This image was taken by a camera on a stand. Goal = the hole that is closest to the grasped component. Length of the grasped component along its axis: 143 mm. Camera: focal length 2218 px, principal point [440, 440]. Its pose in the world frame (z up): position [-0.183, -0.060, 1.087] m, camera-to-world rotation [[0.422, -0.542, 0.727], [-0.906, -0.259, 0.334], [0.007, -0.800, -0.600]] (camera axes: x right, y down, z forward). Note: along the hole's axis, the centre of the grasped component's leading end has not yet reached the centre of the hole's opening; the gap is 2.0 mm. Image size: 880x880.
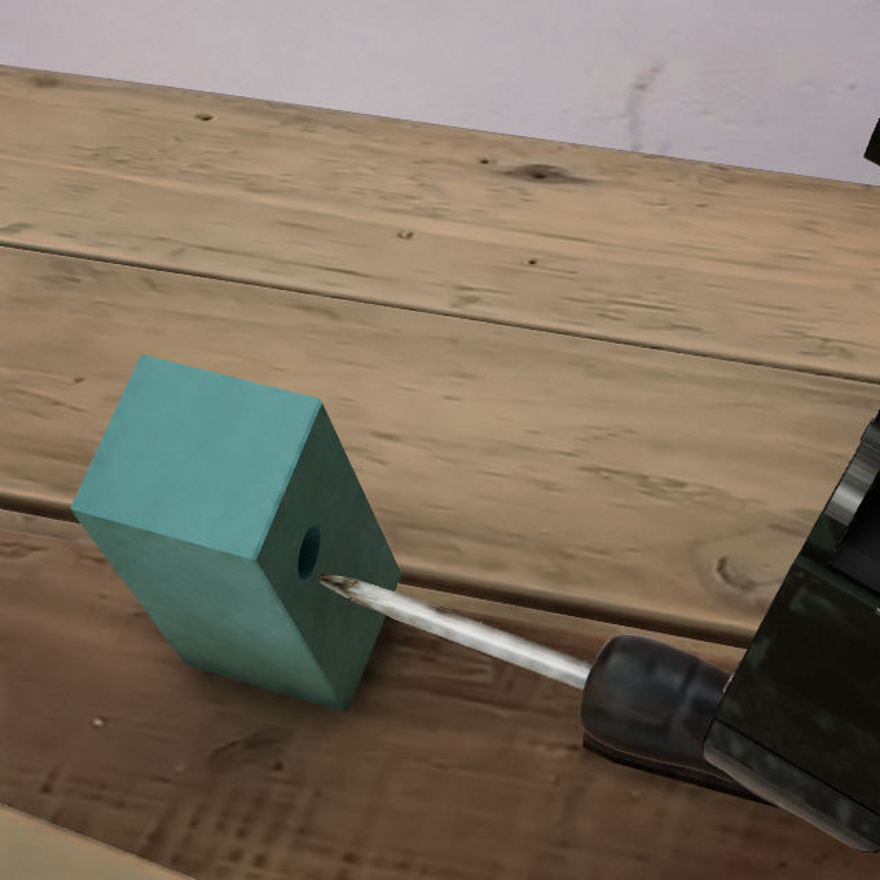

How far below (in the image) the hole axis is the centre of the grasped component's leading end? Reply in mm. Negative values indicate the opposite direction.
3.7

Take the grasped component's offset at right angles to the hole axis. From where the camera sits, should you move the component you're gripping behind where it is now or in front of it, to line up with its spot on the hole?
In front

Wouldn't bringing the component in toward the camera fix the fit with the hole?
Yes

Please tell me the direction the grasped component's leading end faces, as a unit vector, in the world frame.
[0.06, 1.00, 0.01]

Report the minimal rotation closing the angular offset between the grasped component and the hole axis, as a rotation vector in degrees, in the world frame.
[-1, 0, 6]

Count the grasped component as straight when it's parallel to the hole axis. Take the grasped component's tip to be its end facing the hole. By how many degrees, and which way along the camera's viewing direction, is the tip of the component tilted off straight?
4° away from the camera

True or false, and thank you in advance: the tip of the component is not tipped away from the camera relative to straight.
False

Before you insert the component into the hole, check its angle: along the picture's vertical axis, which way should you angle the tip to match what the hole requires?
Down

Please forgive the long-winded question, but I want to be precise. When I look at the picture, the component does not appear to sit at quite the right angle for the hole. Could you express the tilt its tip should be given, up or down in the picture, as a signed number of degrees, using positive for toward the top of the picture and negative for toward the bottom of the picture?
-5°

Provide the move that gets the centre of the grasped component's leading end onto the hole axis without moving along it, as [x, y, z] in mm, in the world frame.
[0.0, 0.0, 5.0]
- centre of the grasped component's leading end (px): [320, 578]
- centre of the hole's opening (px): [309, 552]
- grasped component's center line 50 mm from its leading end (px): [583, 676]
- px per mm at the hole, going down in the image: 5.9
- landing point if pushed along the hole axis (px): [309, 575]
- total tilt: 6°
